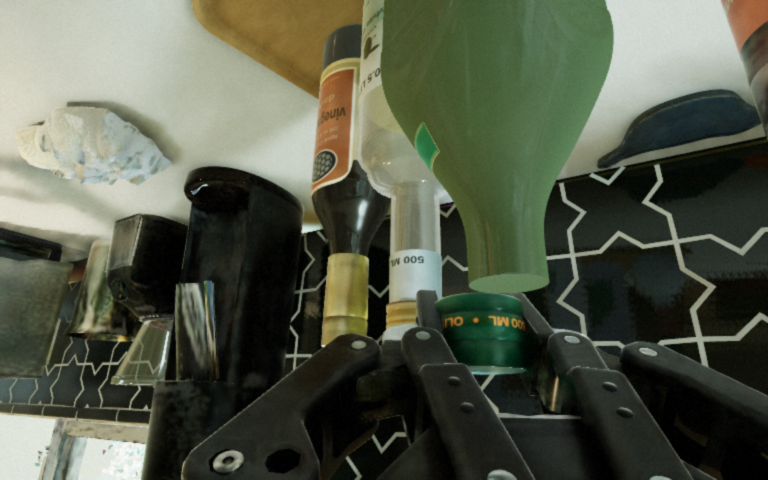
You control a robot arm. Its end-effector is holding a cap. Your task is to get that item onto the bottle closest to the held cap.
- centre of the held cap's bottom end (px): (477, 303)
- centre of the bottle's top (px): (508, 284)
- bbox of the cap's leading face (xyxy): [433, 291, 522, 312]
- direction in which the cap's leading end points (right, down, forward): [0.03, -0.93, 0.37]
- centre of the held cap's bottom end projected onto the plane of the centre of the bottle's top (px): (476, 294)
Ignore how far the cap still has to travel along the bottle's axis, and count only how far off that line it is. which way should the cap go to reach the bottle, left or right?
right
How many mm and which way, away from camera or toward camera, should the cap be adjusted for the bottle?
12.5 mm toward the camera.
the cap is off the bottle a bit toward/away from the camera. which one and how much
away, 12.5 mm
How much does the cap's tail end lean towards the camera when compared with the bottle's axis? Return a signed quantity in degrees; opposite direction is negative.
2
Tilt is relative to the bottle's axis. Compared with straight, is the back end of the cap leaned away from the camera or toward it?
Toward the camera
